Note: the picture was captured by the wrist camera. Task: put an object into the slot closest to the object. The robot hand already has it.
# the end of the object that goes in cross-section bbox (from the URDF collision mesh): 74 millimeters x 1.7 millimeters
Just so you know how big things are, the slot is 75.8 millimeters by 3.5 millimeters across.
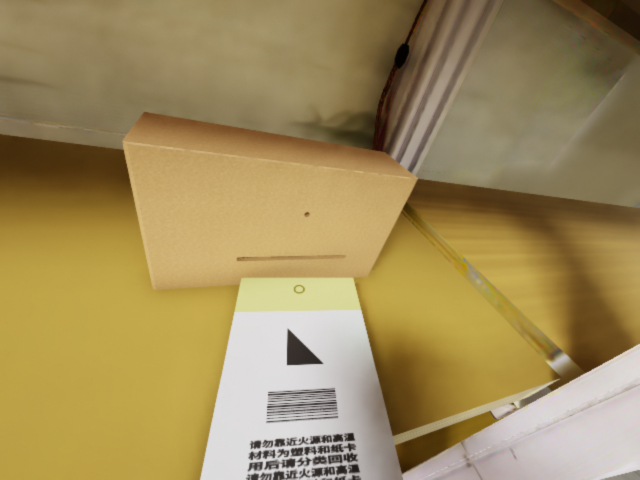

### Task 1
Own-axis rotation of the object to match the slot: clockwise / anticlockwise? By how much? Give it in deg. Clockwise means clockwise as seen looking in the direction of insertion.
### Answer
Clockwise, 9°
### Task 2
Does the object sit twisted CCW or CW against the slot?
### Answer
It sits twisted 9° CCW.
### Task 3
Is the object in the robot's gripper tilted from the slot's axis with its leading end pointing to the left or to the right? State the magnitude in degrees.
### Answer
Right, 12°
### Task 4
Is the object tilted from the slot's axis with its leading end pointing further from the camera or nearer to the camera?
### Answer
Further
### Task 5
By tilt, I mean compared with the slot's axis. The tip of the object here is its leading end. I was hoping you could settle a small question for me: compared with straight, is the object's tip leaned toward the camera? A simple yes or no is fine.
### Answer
No
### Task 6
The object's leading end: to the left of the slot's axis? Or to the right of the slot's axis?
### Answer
Left
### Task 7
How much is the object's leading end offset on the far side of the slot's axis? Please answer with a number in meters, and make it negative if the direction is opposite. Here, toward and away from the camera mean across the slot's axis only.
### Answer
0.009
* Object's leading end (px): [298, 278]
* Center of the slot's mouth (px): [295, 257]
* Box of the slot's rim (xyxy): [236, 254, 346, 261]
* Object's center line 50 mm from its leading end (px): [300, 352]
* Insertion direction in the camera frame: [-0.30, -0.63, 0.72]
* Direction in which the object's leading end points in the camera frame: [-0.08, -0.65, 0.76]
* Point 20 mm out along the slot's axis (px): [303, 280]
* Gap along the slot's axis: 0.010 m
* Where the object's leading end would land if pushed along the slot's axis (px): [295, 267]
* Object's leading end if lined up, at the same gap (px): [299, 268]
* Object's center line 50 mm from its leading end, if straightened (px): [321, 348]
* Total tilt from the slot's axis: 13°
